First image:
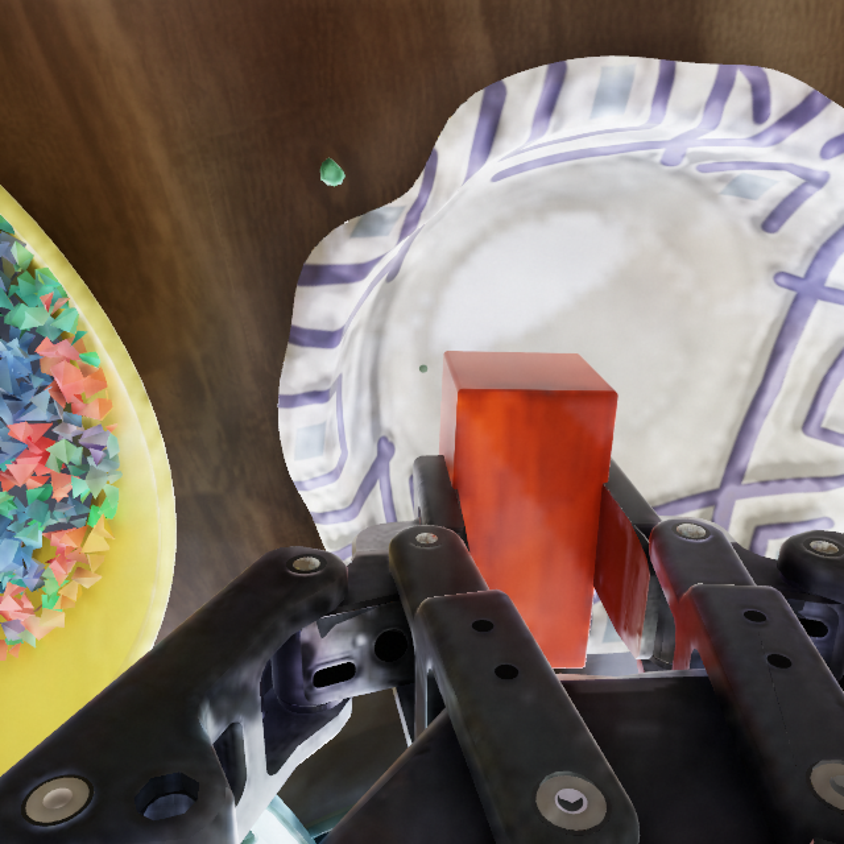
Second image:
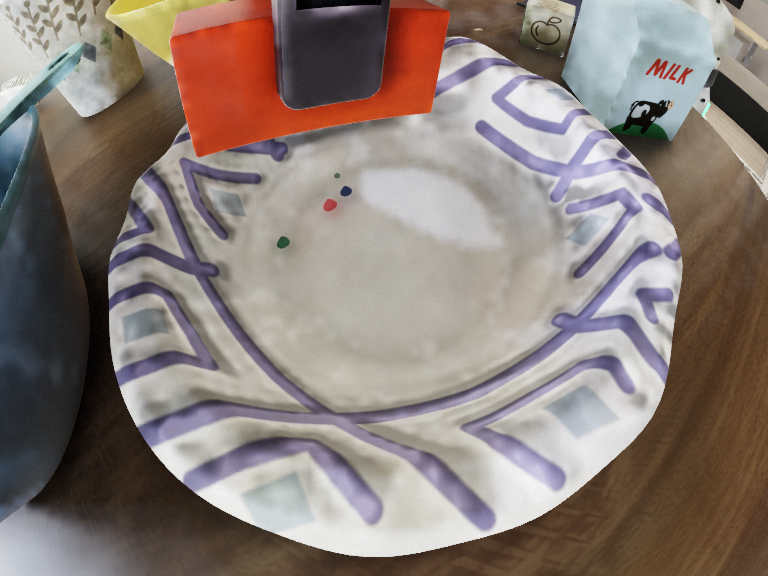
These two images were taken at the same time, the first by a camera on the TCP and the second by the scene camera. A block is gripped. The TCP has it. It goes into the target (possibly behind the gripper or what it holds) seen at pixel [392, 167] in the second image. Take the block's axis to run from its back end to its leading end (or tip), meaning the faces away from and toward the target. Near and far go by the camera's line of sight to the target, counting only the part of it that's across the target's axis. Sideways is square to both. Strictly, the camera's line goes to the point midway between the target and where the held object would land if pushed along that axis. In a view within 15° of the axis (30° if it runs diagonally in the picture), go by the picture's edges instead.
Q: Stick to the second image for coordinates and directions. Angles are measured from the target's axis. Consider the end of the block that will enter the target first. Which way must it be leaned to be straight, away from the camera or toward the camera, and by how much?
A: Away from the camera, 7°
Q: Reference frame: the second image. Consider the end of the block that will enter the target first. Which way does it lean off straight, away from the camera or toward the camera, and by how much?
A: Toward the camera, 7°
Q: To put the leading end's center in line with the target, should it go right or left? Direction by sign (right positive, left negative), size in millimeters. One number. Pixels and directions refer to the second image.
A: 19.0
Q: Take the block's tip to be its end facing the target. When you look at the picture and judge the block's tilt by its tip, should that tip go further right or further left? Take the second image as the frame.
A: The tip should go further right.
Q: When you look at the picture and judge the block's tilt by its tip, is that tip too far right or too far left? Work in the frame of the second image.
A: The tip is too far left.
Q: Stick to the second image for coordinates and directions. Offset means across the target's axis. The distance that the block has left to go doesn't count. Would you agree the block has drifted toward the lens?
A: No
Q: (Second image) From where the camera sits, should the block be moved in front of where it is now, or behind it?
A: in front
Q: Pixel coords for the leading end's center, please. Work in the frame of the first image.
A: (502, 480)
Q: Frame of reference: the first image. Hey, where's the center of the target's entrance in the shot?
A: (606, 409)
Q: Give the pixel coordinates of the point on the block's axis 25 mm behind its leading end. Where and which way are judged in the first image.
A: (523, 532)
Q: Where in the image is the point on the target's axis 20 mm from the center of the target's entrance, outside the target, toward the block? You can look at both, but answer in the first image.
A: (639, 456)
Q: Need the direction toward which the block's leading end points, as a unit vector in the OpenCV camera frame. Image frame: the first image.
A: [-0.07, -0.33, 0.94]
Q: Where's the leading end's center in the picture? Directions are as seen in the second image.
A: (306, 104)
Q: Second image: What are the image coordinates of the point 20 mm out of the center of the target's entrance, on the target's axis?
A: (390, 98)
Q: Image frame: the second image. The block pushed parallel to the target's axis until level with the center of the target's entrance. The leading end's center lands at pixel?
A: (312, 128)
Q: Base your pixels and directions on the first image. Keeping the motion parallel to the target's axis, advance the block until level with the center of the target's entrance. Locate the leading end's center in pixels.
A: (494, 459)
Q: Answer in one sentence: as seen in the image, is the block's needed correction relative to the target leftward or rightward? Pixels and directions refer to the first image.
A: Its needed correction is rightward.
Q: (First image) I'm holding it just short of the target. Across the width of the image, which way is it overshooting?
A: To the left.
